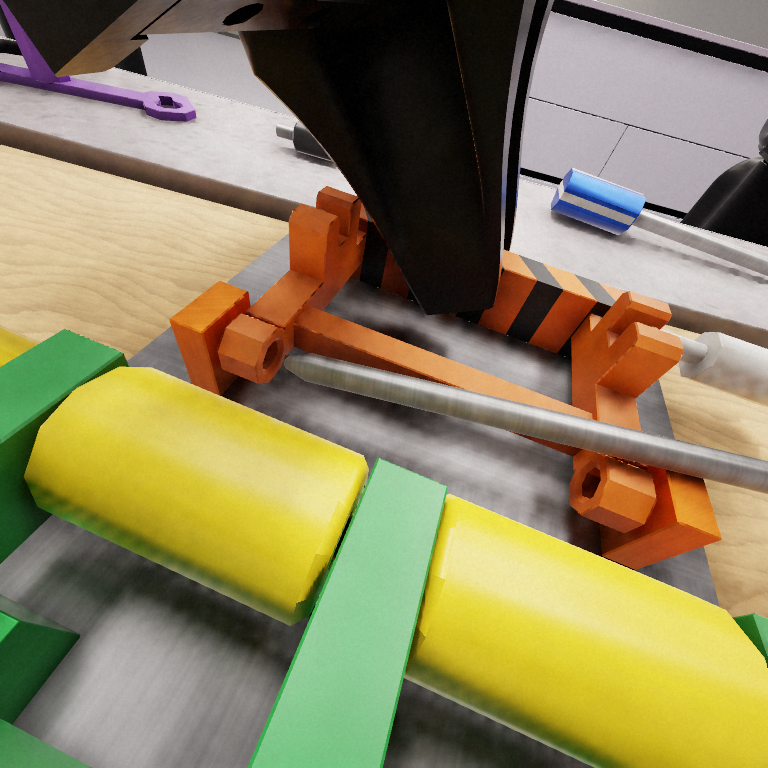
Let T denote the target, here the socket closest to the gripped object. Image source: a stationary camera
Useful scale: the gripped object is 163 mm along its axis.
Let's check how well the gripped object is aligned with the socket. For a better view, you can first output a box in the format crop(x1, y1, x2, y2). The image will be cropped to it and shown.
crop(190, 270, 390, 470)
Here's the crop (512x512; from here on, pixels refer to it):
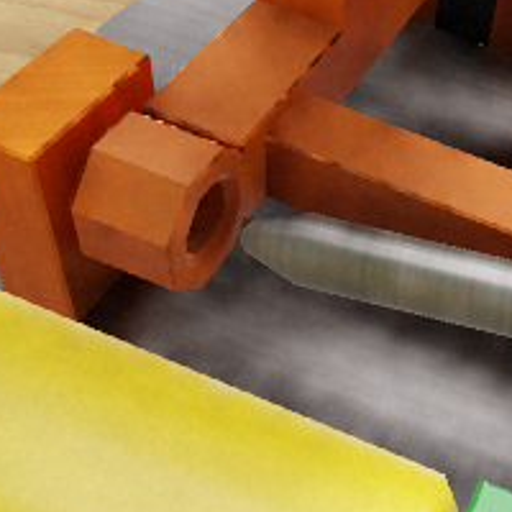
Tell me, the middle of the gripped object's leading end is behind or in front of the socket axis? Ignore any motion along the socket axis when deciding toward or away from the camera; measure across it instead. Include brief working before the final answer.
Leading end at (246, 235), socket at (212, 221)
Gap along the axis ≈ 4.9 mm
Pushed straight in, it lands at (192, 213)
Its miss has a component of 21.6 px toward the viewer
Scale that way ≈ 4.88 px/mm
Offset = 21.6 / 4.88 = 4.4 mm
Answer: In front
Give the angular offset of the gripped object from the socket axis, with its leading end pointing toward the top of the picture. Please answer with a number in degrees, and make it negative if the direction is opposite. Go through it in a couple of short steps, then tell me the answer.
Leading end at (246, 235)
20 mm back along its center line: (481, 291)
If it were straight, that would be at (471, 324)
The difference has a component of 34.0 px toward the top of the picture
At about 12.44 px/mm, that's 34.0 / 12.44 = 2.7 mm
Its rear end leans asin(2.7 / 20) = 8° that way, so its leading end points toward the bottom of the picture
Answer: -8
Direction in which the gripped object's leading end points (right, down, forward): [-0.97, -0.23, 0.10]
